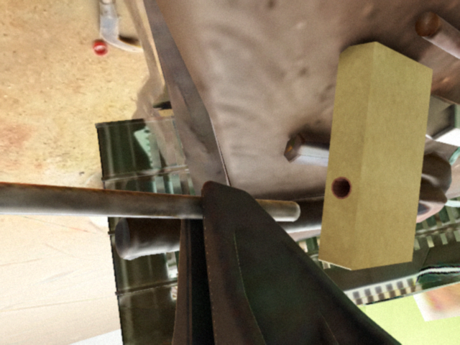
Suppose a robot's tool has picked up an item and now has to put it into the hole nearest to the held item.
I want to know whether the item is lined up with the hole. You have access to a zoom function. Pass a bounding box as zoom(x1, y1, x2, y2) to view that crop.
zoom(250, 150, 400, 300)
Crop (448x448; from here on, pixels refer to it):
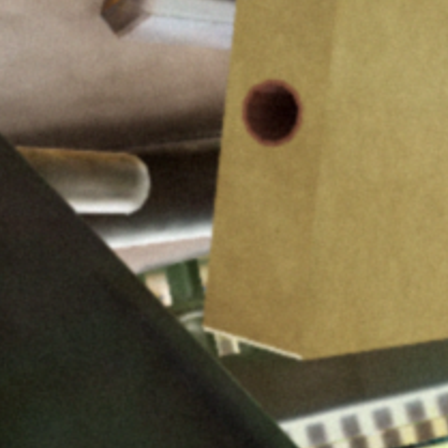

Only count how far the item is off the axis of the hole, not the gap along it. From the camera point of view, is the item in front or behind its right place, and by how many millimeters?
In front, 3.4 mm

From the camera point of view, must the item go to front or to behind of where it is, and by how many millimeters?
To behind, 3.4 mm

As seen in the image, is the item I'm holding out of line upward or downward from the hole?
downward

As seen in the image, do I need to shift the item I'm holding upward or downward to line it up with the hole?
upward

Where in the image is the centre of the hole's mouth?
(271, 112)

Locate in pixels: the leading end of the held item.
(126, 183)

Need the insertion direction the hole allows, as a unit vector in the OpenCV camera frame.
[0.77, 0.06, 0.64]

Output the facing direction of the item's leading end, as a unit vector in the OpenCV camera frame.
[0.78, 0.09, 0.62]

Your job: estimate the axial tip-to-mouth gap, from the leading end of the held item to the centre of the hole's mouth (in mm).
27.3

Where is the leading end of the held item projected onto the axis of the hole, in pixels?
(101, 100)

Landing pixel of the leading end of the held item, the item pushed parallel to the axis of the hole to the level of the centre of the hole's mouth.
(297, 184)

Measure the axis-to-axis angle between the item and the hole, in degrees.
1.8
